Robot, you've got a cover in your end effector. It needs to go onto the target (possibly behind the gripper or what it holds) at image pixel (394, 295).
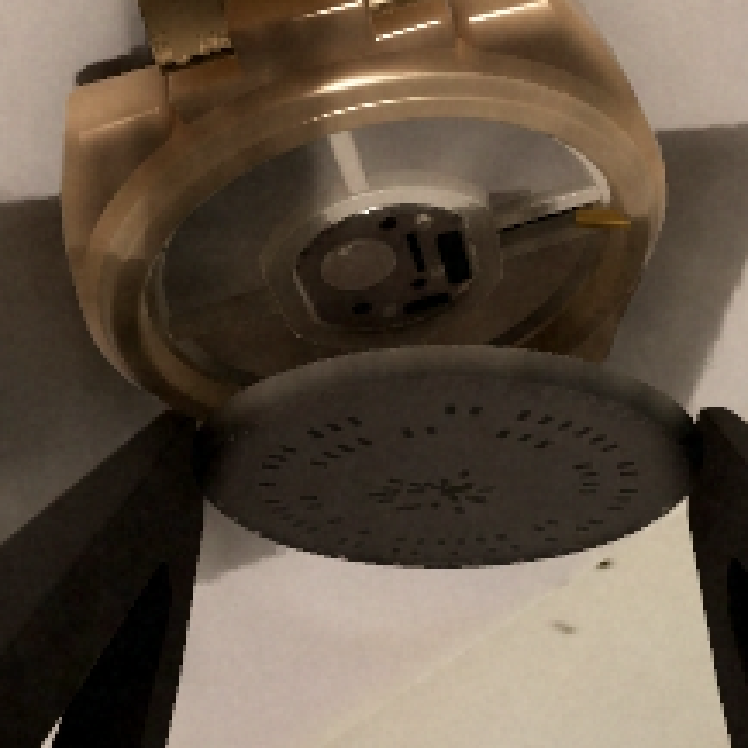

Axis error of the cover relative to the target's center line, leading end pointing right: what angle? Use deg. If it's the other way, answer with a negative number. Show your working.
Leading end at (448, 466)
10 mm back along its center line: (449, 566)
If it were straight, that would be at (471, 560)
The difference has a component of 23.2 px left
At about 10.28 px/mm, that's 23.2 / 10.28 = 2.3 mm
Its rear end leans asin(2.3 / 10) = 13° that way, so its leading end points right
=> 13
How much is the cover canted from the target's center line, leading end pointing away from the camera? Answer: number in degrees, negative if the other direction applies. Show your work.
If it were straight, the cover would be seen about 64° from end-on
It's seen about 67° from end-on
Its rear end leans 67 - 64 = 3° away from the camera, so its leading end points towards the camera
=> -3
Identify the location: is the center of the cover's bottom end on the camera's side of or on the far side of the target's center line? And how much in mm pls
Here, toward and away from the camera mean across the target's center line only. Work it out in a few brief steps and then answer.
Leading end at (448, 466), target at (394, 295)
Gap along the axis ≈ 6.3 mm
Pushed straight on, it lands at (434, 412)
Its miss has a component of 122.7 px away from the camera
Scale that way ≈ 5.3 px/mm
Offset = 122.7 / 5.3 = 23.2 mm
=> far side, 23.2 mm
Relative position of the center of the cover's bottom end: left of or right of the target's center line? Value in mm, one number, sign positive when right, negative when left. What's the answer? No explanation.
1.1
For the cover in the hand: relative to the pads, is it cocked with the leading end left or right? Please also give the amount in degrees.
Can't tell exactly from this view: somewhere between 10° left and 20° right. A closer look or another angle would help.
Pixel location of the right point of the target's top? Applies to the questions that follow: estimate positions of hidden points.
(657, 226)
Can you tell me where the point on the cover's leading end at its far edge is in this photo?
(470, 552)
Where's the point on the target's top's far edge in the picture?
(427, 426)
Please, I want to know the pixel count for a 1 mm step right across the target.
10.8
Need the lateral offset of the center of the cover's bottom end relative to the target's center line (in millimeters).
23.2 mm
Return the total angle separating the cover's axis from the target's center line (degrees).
13°
